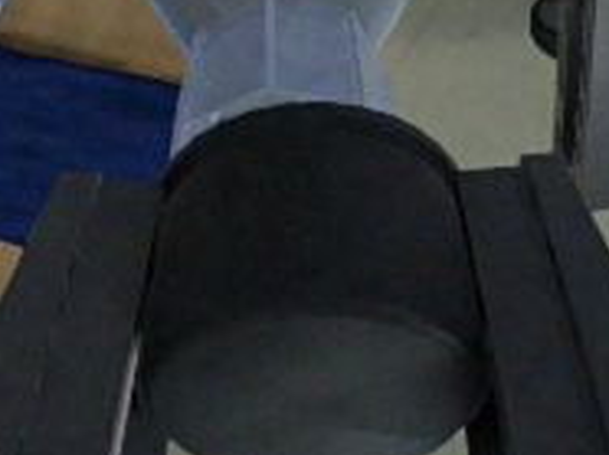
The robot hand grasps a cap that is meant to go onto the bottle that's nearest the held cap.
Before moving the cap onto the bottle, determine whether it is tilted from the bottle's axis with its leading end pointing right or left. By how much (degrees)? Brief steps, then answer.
Leading end at (310, 227)
20 mm back along its center line: (314, 365)
If it were straight, that would be at (317, 366)
The difference has a component of 3.8 px left
At about 9.95 px/mm, that's 3.8 / 9.95 = 0.4 mm
Its tail end leans asin(0.4 / 20) = 1° that way, so its leading end points right
Answer: Right, 1 degree
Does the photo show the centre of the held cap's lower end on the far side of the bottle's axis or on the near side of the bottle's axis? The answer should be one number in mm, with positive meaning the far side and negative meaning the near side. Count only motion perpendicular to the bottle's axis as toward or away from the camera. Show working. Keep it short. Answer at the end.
Leading end at (310, 227), bottle at (284, 183)
Gap along the axis ≈ 10.0 mm
Pushed straight on, it lands at (306, 171)
Its miss has a component of 10.2 px to the near side
Scale that way ≈ 5.68 px/mm
Offset = 10.2 / 5.68 = 1.8 mm
Answer: -1.8
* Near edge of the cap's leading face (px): (306, 101)
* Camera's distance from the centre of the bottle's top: 10.8 cm
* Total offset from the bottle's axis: 3.5 mm
